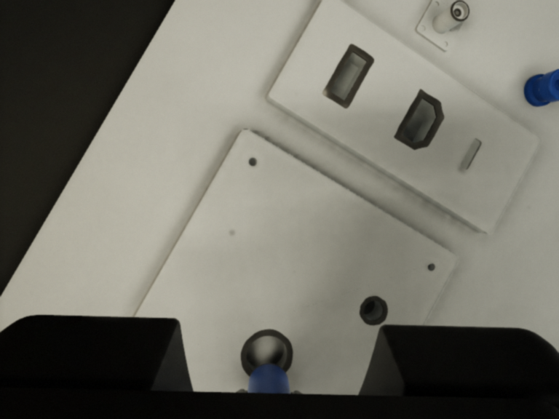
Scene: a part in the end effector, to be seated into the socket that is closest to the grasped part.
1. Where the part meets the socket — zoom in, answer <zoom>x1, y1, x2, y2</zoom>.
<zoom>190, 279, 330, 419</zoom>
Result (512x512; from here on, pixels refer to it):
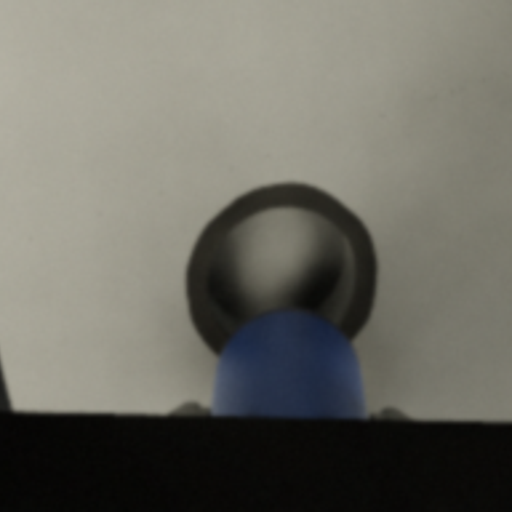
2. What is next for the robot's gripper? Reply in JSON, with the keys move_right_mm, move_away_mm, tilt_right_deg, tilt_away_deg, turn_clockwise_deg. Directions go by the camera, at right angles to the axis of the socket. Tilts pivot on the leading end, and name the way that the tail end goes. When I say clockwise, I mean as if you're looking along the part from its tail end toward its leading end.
{"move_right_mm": 2.9, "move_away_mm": -8.5, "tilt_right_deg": 6, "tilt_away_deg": 9, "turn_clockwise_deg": 0}
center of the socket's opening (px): (282, 281)
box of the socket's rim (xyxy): [207, 207, 357, 356]
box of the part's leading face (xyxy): [215, 306, 361, 455]
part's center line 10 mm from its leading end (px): (288, 412)
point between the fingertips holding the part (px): (281, 444)
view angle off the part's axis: 18 deg
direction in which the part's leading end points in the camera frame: [-0.02, 0.07, 1.00]
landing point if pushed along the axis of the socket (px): (281, 359)
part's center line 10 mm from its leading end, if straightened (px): (302, 423)
